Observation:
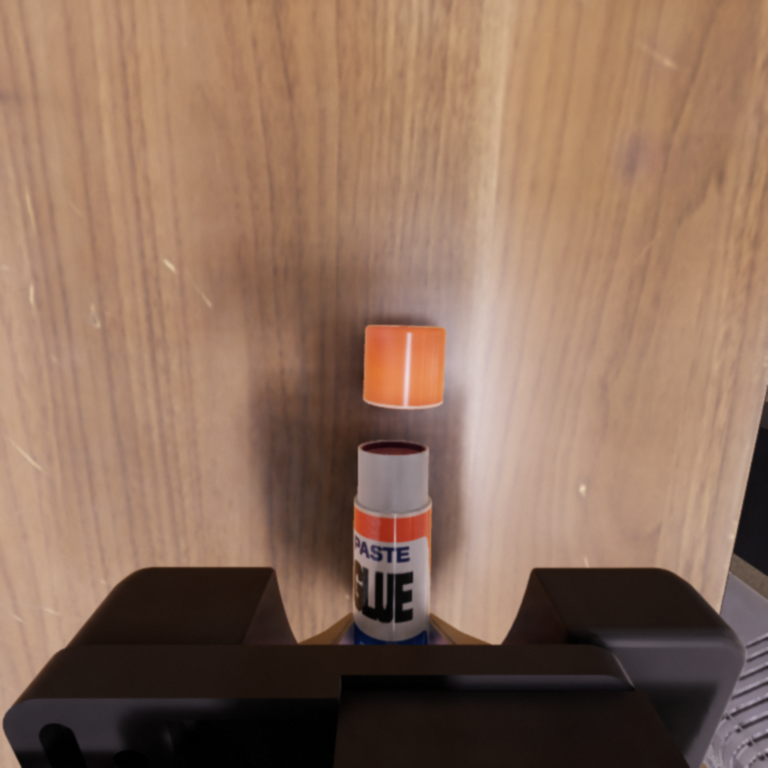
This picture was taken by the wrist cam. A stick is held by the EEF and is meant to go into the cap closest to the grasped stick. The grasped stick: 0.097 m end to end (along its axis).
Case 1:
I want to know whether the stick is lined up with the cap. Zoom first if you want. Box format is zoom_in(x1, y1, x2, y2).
zoom_in(170, 300, 600, 730)
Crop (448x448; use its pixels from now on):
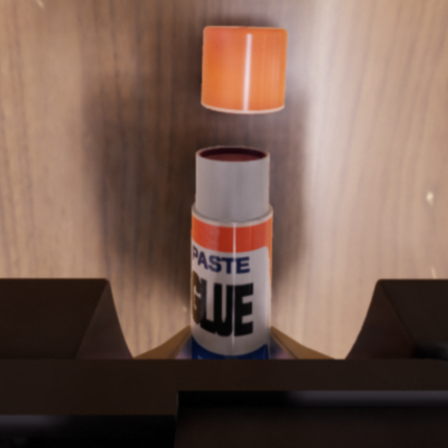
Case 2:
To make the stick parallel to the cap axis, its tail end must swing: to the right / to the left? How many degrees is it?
1 degree left
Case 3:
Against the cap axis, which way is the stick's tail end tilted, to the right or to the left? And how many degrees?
1 degree right
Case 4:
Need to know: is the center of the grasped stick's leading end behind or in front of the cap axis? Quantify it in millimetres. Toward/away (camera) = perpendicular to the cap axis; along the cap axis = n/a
4 mm in front
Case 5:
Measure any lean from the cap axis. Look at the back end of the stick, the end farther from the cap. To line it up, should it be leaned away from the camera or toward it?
Away
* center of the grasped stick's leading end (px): (232, 153)
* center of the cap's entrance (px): (242, 104)
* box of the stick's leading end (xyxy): [196, 145, 269, 161]
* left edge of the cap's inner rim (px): (204, 102)
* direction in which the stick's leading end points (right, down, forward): [0.01, -1.00, -0.06]
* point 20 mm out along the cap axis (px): (240, 161)
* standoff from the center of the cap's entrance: 16 mm
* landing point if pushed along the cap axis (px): (234, 106)
